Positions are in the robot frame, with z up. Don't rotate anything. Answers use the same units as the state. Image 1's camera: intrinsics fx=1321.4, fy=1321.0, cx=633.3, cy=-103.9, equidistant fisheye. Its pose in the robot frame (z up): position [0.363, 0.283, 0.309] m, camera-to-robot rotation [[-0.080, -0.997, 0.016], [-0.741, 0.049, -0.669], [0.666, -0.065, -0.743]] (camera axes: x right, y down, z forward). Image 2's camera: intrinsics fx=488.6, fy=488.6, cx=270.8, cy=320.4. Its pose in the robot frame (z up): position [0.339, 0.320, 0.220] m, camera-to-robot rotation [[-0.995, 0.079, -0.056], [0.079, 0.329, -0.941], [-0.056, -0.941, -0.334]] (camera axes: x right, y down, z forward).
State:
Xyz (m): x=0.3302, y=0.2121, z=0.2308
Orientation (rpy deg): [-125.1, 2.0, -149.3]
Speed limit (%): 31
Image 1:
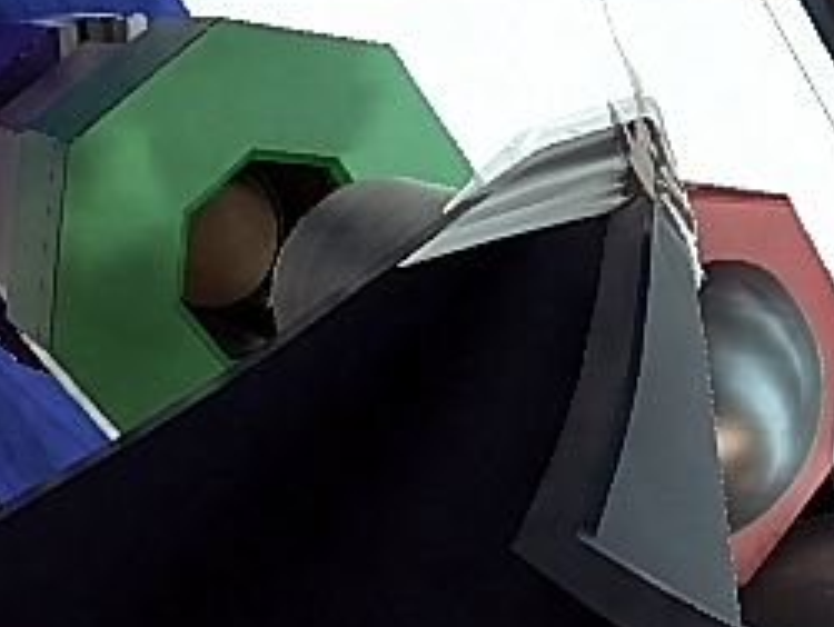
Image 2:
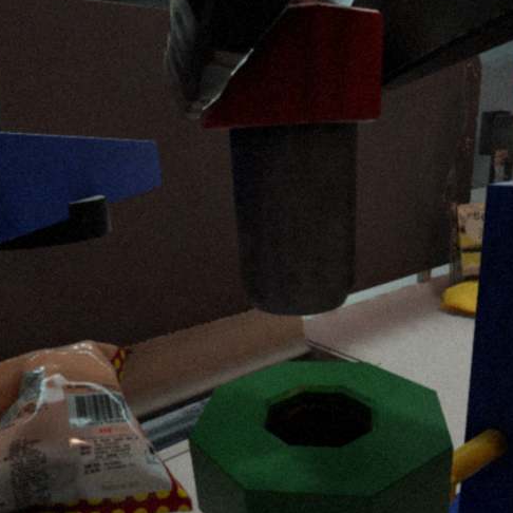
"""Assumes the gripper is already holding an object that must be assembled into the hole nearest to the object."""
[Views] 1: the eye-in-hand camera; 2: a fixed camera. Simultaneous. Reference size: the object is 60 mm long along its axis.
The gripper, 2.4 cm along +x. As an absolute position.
x=0.3542, y=0.2121, z=0.2308
